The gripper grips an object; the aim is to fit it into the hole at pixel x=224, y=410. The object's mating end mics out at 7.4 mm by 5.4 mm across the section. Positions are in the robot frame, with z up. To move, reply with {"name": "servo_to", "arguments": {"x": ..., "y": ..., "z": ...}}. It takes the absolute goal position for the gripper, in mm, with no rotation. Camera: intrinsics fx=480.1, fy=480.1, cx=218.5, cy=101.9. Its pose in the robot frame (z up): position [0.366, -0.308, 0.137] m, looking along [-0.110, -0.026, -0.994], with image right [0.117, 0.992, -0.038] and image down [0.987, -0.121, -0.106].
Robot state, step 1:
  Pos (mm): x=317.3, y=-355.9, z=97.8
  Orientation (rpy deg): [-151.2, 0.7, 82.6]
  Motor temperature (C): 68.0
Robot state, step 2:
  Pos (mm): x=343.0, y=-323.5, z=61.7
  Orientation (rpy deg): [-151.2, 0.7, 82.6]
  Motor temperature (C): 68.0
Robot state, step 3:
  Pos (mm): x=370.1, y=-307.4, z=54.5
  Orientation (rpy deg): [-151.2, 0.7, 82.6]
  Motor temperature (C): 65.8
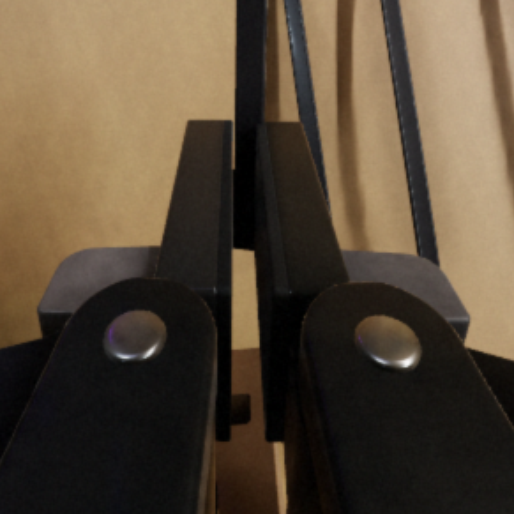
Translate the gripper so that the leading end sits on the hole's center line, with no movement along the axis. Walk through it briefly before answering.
Now at x=370.1, y=-307.4, z=54.5
Move by x=0.1, y=-7.2, z=0.6
x: 370.1 + 0.1 = 370.2
y: -307.4 - 7.2 = -314.6
z: 54.5 + 0.6 = 55.1
Answer: {"name": "servo_to", "arguments": {"x": 370.2, "y": -314.6, "z": 55.1}}
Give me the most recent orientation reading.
[-151.2, 0.7, 82.6]
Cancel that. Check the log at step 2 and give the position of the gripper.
x=343.0, y=-323.5, z=61.7
